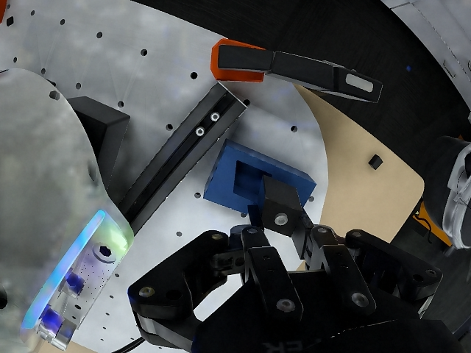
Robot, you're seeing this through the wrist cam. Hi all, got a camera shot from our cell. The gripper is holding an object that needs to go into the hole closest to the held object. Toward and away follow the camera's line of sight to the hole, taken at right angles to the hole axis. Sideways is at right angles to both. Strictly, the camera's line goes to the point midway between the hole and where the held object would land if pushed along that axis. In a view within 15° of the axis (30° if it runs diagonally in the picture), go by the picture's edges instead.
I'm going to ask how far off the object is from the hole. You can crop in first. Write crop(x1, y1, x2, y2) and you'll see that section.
crop(220, 130, 360, 270)
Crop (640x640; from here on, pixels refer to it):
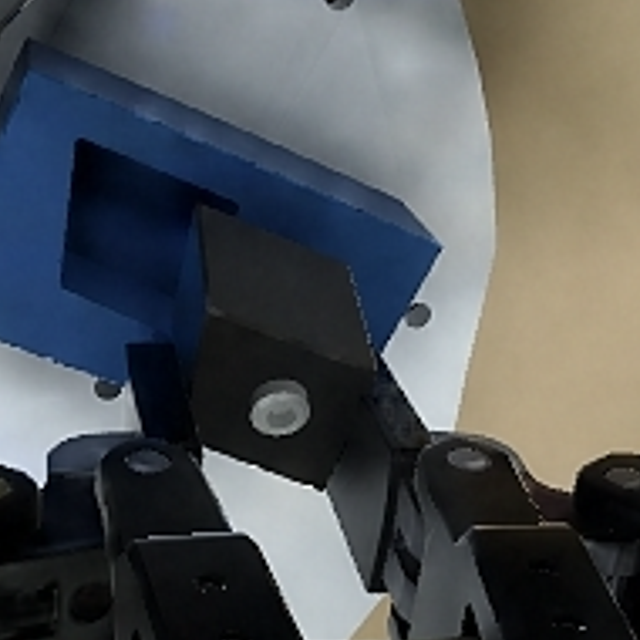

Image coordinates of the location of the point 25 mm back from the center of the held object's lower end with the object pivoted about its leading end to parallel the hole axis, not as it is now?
(292, 377)

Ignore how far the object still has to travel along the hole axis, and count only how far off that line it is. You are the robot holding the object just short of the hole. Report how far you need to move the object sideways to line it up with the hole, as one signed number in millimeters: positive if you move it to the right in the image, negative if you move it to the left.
-12.8 mm

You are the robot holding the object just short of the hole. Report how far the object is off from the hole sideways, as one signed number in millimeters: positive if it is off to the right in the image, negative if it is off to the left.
+12.8 mm

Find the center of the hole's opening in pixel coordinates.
(144, 248)

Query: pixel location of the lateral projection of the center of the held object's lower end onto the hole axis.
(147, 259)

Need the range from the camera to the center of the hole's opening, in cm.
17.0 cm

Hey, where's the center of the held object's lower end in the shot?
(253, 296)

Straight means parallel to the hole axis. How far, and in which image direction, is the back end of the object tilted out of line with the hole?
10° to the left

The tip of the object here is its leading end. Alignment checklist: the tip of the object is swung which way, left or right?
right

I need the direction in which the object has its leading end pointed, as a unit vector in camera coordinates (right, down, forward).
[0.03, -0.56, 0.83]

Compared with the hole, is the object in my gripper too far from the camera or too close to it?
It's too far from the camera.

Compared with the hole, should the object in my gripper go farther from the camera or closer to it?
It should go closer to the camera.

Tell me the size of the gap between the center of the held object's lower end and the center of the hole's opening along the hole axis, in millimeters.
4.3 mm

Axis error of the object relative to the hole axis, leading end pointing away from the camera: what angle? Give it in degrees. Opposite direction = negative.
-10

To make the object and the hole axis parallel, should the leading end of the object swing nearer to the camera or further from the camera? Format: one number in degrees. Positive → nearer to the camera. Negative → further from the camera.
-10
